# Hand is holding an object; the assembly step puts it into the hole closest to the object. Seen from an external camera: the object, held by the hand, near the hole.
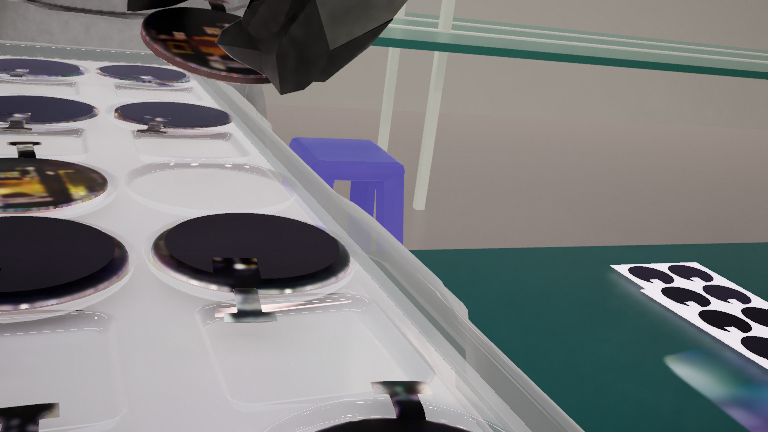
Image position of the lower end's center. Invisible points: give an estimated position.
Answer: [221, 48]
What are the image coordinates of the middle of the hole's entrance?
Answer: [213, 182]
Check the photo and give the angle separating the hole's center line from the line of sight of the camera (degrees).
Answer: 73
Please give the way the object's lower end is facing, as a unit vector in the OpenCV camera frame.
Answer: [-0.29, 0.80, 0.52]
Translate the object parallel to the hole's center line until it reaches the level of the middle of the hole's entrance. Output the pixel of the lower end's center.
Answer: [215, 169]
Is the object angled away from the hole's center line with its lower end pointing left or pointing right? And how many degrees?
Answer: 7 degrees left
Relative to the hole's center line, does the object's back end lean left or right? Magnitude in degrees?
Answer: 7 degrees right
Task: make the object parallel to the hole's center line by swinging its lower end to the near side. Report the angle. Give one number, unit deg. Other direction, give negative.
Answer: 15
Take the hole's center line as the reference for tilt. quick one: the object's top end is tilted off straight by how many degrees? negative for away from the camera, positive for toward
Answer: +15°
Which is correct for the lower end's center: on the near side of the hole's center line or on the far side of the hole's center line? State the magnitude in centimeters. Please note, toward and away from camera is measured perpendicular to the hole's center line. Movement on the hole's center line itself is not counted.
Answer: 1.38 cm to the far side
